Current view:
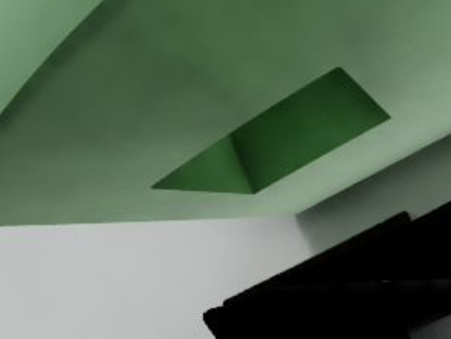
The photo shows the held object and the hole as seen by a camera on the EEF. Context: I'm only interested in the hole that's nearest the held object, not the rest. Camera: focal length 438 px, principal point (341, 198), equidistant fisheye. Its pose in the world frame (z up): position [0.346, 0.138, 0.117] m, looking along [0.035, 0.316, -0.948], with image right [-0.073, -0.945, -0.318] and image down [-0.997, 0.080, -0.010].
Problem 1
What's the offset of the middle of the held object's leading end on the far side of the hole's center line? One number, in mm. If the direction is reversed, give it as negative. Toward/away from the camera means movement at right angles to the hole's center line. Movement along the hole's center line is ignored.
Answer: 9

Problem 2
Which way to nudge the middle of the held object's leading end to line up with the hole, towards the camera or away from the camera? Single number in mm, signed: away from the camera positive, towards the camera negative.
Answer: -9

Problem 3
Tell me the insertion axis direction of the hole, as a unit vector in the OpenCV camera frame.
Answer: [-0.42, -0.90, 0.15]

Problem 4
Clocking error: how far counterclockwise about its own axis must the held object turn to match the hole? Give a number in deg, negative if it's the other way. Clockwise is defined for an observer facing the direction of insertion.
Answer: 5.0

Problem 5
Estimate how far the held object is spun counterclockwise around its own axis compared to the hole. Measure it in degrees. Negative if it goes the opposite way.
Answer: -5.0

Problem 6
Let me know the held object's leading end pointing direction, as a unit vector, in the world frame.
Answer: [0.92, 0.39, 0.00]

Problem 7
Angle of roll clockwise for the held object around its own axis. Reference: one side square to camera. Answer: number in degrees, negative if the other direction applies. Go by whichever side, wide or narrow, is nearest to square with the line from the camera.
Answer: -14.4

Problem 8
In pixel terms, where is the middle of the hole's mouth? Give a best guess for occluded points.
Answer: (284, 147)

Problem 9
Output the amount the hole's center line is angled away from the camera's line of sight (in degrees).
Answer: 72.1

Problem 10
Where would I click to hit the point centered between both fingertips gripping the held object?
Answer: (366, 308)

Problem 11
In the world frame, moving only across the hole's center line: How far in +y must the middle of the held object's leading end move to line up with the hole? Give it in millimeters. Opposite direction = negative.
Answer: -3

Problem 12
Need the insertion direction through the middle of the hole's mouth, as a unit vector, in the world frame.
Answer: [0.93, 0.37, 0.00]

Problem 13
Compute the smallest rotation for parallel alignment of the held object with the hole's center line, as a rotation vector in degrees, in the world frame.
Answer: [0, 0, -1]

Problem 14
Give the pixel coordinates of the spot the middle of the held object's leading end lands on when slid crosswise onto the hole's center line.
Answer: (331, 250)

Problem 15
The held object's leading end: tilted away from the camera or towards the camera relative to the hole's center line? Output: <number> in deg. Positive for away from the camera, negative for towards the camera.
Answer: 0.3

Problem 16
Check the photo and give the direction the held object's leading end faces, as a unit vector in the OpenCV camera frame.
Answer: [-0.44, -0.89, 0.15]

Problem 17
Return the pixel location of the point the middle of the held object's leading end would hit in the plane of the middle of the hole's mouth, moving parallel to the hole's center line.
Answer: (291, 161)

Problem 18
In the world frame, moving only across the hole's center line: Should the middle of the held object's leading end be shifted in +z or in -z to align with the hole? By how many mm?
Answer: 8 mm +z

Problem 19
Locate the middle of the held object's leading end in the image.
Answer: (333, 252)

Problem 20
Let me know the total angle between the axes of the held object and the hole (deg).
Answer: 1.2
